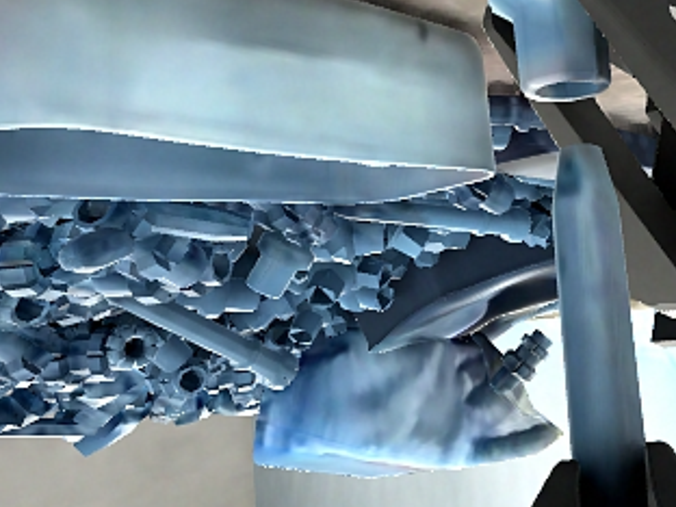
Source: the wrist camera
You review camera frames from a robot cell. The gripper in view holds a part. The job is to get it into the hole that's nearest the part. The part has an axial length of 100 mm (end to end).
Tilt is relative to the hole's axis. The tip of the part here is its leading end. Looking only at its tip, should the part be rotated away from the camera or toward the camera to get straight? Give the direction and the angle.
Toward the camera, 9°
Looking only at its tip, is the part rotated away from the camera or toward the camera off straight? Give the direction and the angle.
Away from the camera, 9°
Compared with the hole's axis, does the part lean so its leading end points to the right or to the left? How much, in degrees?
1° right
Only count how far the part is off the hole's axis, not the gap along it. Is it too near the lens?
Yes
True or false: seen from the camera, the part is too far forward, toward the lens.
True
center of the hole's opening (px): (566, 89)
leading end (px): (579, 151)
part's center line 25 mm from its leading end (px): (595, 309)
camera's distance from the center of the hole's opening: 13.3 cm
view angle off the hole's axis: 75°
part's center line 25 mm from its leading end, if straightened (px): (596, 310)
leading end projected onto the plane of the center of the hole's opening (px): (571, 79)
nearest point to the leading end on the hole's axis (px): (574, 158)
